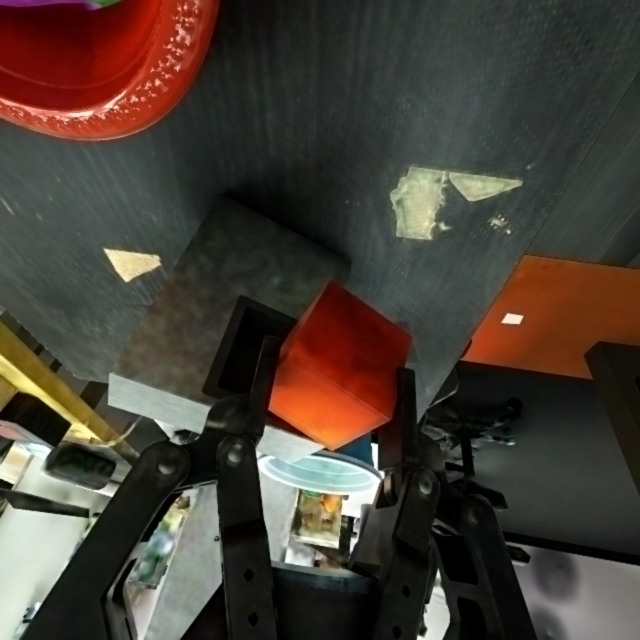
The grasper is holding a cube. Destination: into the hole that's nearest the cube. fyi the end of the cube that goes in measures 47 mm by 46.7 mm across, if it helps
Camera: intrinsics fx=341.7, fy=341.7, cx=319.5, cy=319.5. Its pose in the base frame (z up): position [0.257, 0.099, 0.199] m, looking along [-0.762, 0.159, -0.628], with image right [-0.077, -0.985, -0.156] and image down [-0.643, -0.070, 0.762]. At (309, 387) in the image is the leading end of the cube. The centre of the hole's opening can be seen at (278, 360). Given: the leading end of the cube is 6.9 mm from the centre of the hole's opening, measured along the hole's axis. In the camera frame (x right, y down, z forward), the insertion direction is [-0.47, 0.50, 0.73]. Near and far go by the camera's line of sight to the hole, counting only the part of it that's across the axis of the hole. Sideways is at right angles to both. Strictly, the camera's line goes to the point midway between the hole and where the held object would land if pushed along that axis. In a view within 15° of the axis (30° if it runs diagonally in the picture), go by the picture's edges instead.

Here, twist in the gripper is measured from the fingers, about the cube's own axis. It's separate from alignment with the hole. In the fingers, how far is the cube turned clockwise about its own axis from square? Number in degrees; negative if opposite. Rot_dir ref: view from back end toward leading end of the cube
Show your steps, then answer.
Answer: Across its leading end, its midline runs from (271, 361) to (346, 411)
Square in the fingers, that would run from (266, 373) to (348, 399)
So it's rolled about 18° clockwise
So: 18
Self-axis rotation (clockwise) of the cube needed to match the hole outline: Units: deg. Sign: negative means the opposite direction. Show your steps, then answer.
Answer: Across its leading end, its midline runs from (271, 361) to (346, 411)
Matched to the hole, that would run from (267, 371) to (348, 402)
So it's rolled about 14° clockwise
So: -14
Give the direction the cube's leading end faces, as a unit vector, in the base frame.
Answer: [-0.85, 0.53, 0.02]
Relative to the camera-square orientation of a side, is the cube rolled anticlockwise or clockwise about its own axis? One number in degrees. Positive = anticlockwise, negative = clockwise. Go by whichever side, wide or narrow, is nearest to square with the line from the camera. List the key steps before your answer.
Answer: Across its leading end, its midline runs from (271, 361) to (346, 411)
Square to the camera, that would run from (280, 352) to (339, 423)
So it's rolled about 20° anticlockwise
So: 20
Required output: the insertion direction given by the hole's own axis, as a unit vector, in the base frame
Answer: [-0.84, 0.54, 0.00]
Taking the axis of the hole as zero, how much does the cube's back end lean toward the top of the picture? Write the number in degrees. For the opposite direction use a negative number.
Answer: 1
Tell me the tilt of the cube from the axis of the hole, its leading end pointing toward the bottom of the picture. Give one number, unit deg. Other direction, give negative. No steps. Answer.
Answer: 1
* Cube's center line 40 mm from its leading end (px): (350, 351)
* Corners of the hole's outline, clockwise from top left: (246, 305), (326, 340), (312, 421), (215, 386)
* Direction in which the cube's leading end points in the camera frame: [-0.46, 0.52, 0.72]
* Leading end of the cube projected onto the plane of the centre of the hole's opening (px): (303, 391)
